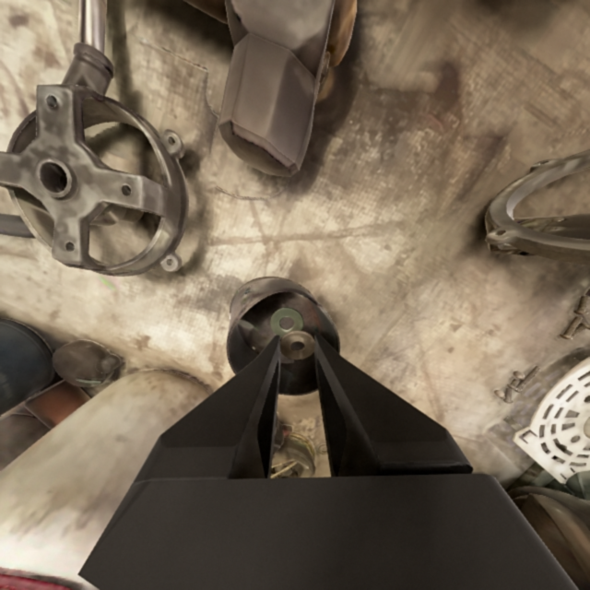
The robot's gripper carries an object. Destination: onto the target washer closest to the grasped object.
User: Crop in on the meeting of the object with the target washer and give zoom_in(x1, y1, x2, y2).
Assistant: zoom_in(240, 290, 350, 400)
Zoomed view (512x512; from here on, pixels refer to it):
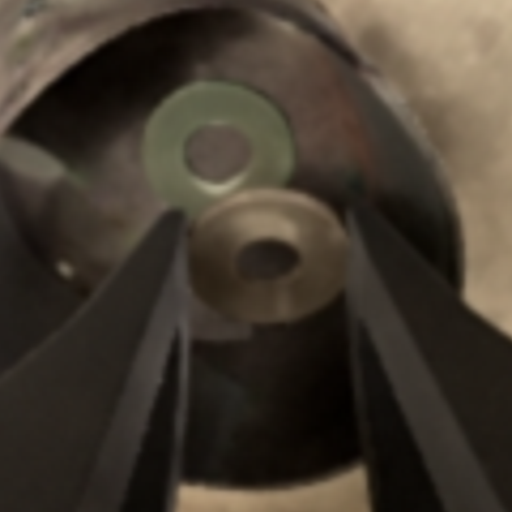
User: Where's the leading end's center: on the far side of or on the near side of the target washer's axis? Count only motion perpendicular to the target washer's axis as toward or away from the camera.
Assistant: Far side
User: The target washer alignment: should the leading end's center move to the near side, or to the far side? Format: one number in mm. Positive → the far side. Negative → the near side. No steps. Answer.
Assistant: -2
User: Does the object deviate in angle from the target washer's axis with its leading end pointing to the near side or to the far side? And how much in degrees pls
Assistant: Near side, 12°
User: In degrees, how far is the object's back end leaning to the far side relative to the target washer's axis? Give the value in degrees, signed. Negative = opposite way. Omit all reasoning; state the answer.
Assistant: +12
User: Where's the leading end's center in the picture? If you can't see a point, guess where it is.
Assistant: [267, 253]
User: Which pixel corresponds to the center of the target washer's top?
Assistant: [219, 155]
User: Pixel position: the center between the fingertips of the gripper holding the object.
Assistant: [267, 243]
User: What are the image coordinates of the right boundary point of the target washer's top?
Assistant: [297, 157]
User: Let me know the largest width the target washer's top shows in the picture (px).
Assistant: 156 px
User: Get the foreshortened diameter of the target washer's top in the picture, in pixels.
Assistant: 142 px
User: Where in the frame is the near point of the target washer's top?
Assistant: [220, 81]
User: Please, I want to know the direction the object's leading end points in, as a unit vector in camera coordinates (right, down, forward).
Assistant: [-0.02, -0.49, 0.87]
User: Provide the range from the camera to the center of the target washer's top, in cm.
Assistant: 14.1 cm
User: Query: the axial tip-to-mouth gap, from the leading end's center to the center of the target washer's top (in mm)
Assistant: 26 mm
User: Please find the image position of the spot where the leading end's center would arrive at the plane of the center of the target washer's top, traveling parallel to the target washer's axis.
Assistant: [264, 165]
